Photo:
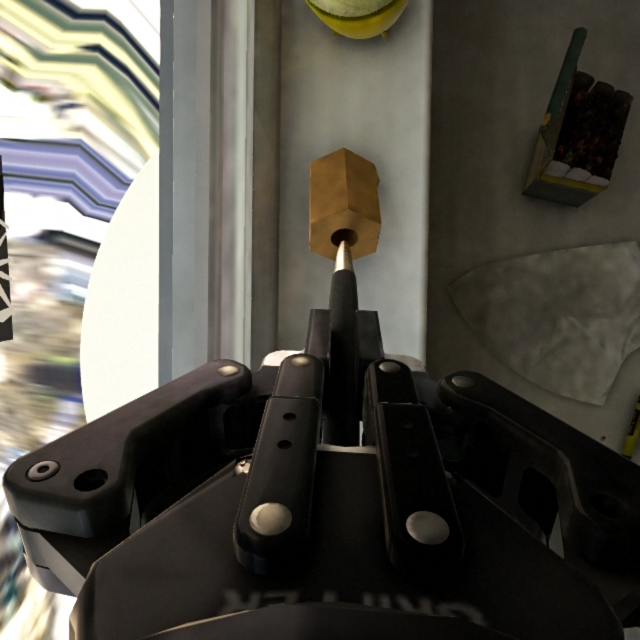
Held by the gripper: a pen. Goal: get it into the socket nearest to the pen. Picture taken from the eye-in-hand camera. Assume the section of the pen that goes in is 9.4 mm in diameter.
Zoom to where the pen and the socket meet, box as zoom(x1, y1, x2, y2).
zoom(280, 170, 400, 290)
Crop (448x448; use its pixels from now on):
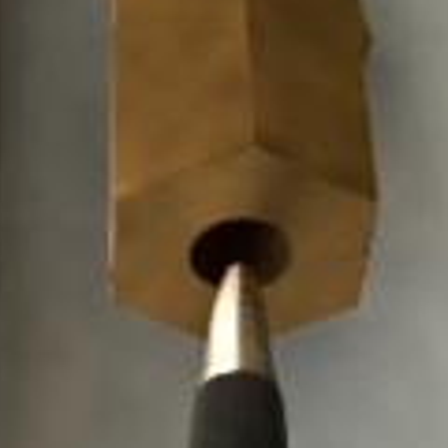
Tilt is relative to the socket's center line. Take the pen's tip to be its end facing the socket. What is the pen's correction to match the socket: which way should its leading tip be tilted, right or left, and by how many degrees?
Left, 3 degrees
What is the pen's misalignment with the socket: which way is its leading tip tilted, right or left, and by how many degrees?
Right, 3 degrees
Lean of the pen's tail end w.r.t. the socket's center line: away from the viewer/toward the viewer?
toward
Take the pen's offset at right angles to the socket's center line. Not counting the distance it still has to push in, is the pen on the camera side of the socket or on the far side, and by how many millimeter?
On the camera side, 2 mm.
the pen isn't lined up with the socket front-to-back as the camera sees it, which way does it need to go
back, away from the camera
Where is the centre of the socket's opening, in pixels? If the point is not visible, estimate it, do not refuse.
[241, 255]
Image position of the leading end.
[239, 274]
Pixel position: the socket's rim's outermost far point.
[243, 290]
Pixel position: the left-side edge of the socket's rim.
[189, 258]
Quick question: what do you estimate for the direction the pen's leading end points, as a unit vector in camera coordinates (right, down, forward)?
[0.04, -0.71, 0.70]
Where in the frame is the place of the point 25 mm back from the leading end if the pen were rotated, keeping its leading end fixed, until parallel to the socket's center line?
[249, 441]
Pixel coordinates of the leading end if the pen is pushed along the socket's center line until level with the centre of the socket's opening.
[238, 245]
